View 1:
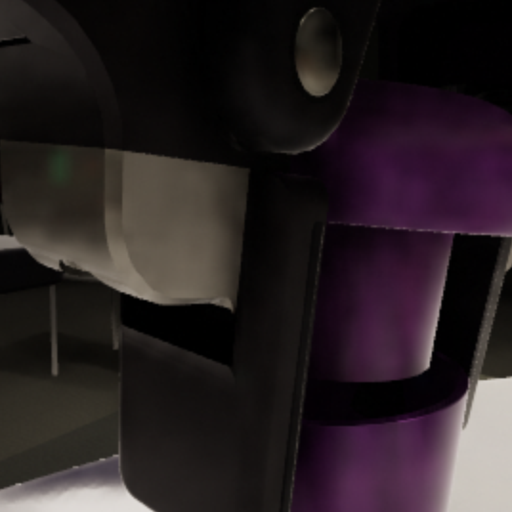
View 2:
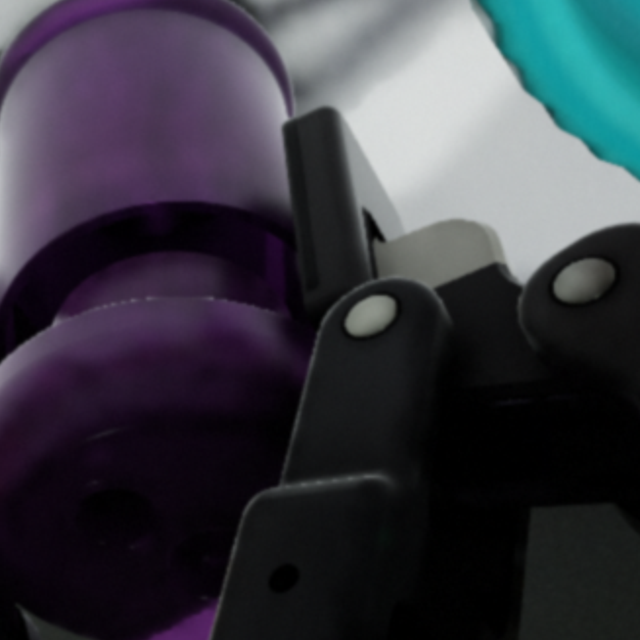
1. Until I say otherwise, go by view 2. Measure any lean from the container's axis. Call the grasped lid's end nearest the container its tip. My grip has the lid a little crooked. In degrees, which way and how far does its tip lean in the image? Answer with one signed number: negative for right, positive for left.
-4°
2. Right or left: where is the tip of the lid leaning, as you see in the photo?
right
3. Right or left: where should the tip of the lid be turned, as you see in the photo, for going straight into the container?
left
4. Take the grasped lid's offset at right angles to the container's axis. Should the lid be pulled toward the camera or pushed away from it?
pushed
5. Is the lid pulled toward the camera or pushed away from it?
pulled
